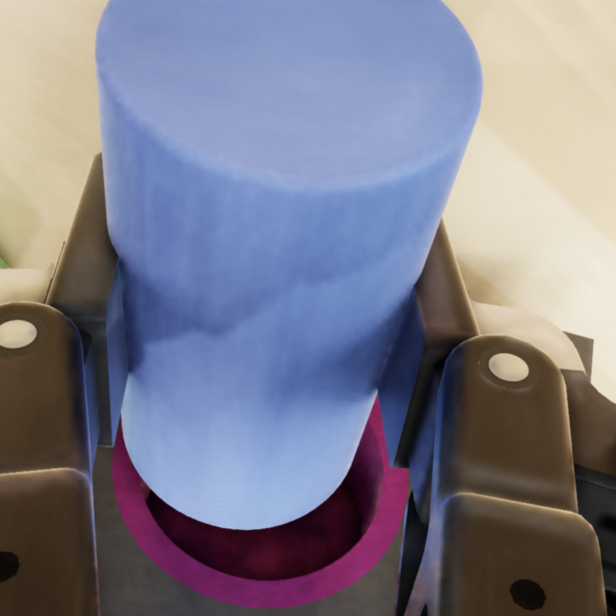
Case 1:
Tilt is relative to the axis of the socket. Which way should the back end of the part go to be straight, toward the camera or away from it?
Away from the camera, by 2.6°.
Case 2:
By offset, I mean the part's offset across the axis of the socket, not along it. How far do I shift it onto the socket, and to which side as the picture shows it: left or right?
4 mm to the right
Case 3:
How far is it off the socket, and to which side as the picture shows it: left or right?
4 mm to the left
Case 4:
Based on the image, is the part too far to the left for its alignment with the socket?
Yes
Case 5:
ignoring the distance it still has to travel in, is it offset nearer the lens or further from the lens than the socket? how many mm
further from the lens, 2 mm
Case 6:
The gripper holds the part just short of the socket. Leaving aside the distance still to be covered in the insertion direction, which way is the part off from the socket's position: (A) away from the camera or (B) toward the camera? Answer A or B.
A
